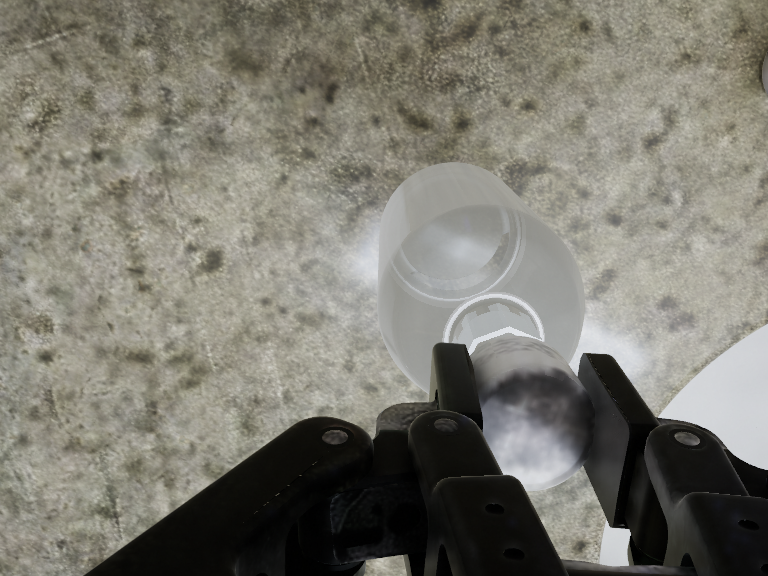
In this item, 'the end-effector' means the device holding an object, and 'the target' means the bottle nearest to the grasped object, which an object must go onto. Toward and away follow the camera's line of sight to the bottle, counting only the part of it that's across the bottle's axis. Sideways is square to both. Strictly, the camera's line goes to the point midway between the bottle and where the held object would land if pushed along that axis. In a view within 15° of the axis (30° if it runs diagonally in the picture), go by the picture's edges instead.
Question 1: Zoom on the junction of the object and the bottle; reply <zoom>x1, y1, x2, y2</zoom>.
<zoom>410, 260, 590, 440</zoom>
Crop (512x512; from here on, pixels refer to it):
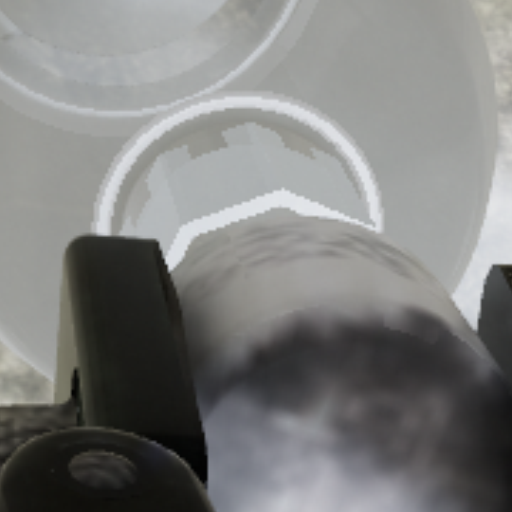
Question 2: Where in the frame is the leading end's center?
(296, 381)
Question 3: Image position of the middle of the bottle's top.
(272, 318)
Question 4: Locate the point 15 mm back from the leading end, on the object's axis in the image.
(327, 453)
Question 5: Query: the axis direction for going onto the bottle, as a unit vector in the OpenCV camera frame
[0.01, -0.27, 0.96]
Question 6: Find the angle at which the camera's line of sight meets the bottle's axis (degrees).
24
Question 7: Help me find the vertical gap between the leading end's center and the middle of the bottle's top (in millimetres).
7.4
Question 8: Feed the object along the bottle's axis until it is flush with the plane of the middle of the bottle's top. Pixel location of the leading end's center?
(282, 346)
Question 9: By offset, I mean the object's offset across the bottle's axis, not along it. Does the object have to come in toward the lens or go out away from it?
in
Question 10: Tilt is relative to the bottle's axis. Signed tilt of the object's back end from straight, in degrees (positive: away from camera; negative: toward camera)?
-3°
